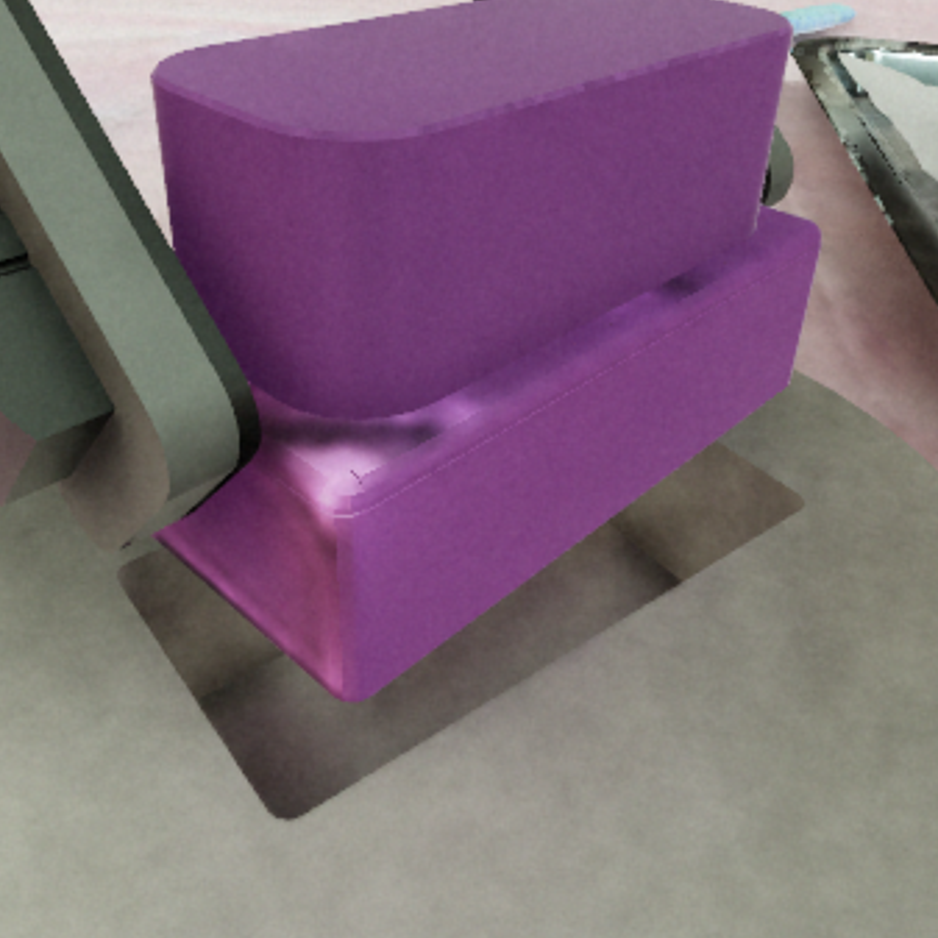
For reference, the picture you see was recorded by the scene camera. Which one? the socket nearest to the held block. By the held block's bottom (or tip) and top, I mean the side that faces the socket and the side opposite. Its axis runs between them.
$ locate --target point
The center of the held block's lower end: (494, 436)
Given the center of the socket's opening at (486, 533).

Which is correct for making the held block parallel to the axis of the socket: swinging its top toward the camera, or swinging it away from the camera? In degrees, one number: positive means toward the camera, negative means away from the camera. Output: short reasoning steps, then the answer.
If it were straight, the held block would be seen about 54° from end-on
It's seen about 55° from end-on
Its top leans 55 - 54 = 1° away from the camera, so its bottom points toward the camera
=> +1
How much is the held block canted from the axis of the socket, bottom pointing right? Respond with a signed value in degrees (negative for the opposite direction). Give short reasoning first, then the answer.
Bottom at (494, 436)
30 mm back along its center line: (510, 138)
If it were straight, that would be at (517, 142)
The difference has a component of 7.1 px left
At about 12.14 px/mm, that's 7.1 / 12.14 = 0.6 mm
Its top leans asin(0.6 / 30) = 1° that way, so its bottom points right
=> +1
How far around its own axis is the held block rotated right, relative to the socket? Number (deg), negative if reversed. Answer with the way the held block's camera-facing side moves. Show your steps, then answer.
Across its bottom, its midline runs from (387, 375) to (623, 510)
Matched to the socket, that would run from (403, 368) to (606, 520)
So it's rolled about 8° right
=> +8
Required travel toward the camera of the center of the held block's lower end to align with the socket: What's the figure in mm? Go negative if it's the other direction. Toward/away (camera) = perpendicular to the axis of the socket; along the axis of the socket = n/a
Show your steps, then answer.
Bottom at (494, 436), socket at (486, 533)
Gap along the axis ≈ 10.3 mm
Pushed straight in, it lands at (488, 516)
Its miss has a component of 17.3 px away from the camera
Scale that way ≈ 6.53 px/mm
Offset = 17.3 / 6.53 = 2.6 mm
=> +2.6
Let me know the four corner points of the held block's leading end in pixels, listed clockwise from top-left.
(114, 505), (572, 287), (795, 382), (350, 714)
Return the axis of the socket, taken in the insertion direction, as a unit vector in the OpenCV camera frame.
[-0.06, 0.84, 0.53]
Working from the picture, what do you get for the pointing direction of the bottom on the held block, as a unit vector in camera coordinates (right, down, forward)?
[-0.04, 0.86, 0.51]
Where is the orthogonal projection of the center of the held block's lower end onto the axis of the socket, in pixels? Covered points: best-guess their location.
(492, 453)
